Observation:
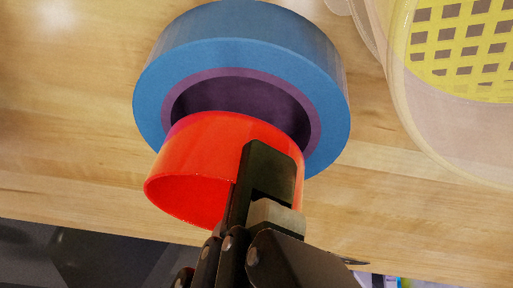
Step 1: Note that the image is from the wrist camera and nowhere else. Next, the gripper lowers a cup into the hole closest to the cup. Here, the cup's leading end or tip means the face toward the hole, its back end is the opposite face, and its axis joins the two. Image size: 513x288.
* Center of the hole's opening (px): (240, 131)
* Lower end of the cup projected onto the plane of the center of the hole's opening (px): (240, 135)
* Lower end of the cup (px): (238, 147)
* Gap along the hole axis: 0.0082 m
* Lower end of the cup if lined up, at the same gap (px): (238, 143)
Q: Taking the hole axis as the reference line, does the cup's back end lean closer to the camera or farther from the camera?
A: Farther
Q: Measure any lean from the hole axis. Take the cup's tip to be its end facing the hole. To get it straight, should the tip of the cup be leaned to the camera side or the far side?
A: Lean it 10° to the far side.
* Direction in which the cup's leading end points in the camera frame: [0.20, -0.84, 0.50]
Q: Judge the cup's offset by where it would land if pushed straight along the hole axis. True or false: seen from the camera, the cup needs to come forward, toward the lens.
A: True
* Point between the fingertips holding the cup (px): (265, 157)
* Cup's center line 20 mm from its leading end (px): (228, 182)
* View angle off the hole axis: 49 degrees
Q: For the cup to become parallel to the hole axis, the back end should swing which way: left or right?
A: Right
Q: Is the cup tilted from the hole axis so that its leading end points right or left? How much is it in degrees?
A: 5 degrees right
